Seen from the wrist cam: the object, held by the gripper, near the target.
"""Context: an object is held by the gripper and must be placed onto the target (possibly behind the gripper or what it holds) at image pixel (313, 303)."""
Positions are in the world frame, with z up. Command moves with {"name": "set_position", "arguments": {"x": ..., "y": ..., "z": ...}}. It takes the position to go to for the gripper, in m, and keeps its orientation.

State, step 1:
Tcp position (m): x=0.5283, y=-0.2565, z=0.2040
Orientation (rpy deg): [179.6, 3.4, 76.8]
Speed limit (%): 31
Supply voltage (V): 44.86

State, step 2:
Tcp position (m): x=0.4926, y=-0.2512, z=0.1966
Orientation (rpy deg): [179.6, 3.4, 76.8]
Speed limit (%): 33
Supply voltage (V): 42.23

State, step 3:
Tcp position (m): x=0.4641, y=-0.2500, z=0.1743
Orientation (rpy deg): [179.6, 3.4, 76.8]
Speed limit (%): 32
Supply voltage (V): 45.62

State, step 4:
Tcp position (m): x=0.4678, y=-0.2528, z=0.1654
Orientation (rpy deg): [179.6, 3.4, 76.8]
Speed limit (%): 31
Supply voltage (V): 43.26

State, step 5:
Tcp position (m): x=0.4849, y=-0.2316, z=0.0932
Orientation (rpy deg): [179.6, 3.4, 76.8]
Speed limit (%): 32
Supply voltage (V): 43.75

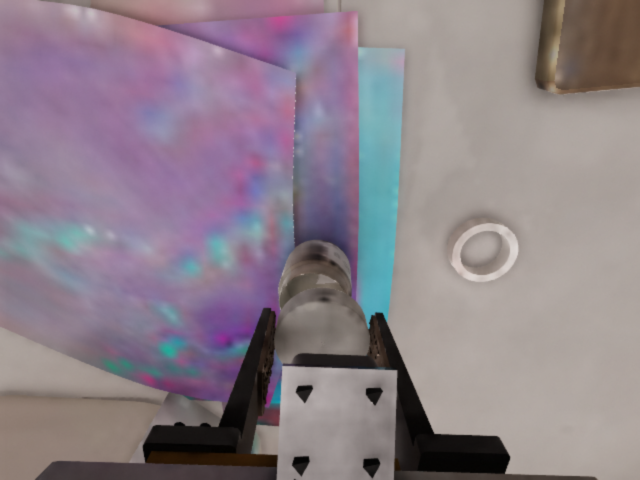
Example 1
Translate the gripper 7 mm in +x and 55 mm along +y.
{"name": "set_position", "arguments": {"x": 0.4919, "y": -0.1766, "z": 0.0932}}
